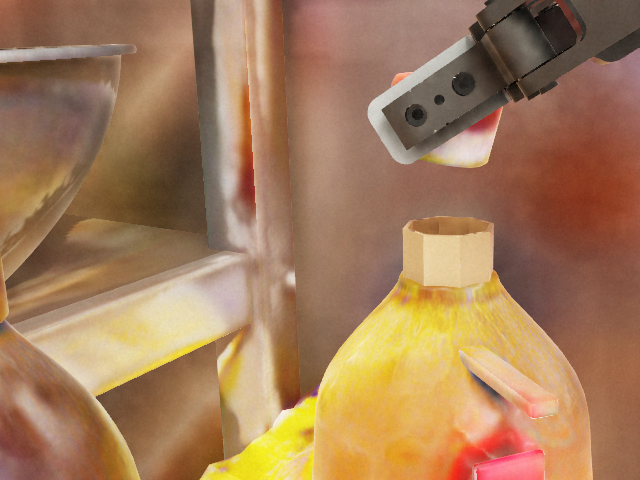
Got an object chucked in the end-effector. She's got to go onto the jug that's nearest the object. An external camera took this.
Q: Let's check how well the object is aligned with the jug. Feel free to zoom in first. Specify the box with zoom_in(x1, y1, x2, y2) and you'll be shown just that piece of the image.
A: zoom_in(380, 70, 610, 300)
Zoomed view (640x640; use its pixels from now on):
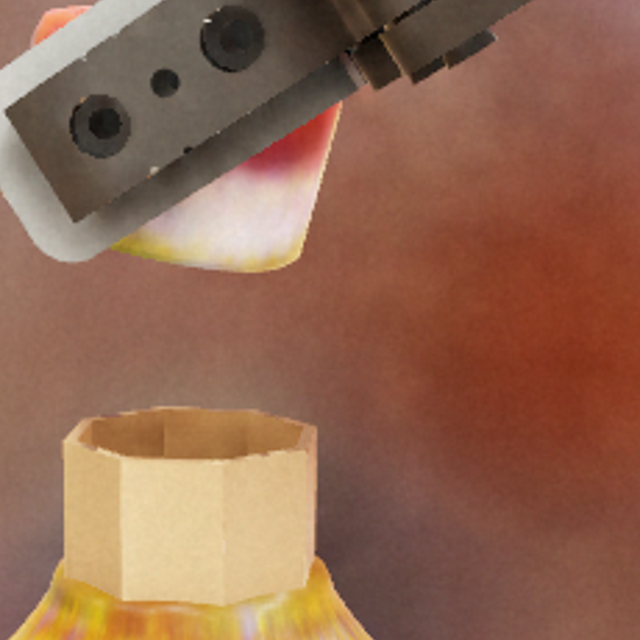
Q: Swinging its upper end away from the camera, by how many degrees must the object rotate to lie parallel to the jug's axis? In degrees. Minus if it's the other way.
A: +4
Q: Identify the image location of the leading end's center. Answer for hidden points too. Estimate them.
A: (146, 225)
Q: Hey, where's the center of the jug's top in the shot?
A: (190, 433)
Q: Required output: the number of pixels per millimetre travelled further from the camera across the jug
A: 2.0
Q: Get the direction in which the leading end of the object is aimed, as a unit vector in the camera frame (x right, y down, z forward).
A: [-0.20, 0.92, 0.34]
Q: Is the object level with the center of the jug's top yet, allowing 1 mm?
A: No
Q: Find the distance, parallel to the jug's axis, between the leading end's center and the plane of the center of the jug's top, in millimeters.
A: 24.5 mm
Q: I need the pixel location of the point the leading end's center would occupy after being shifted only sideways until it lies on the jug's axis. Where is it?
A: (190, 226)
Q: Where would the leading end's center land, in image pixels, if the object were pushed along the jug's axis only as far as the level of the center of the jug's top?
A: (147, 430)
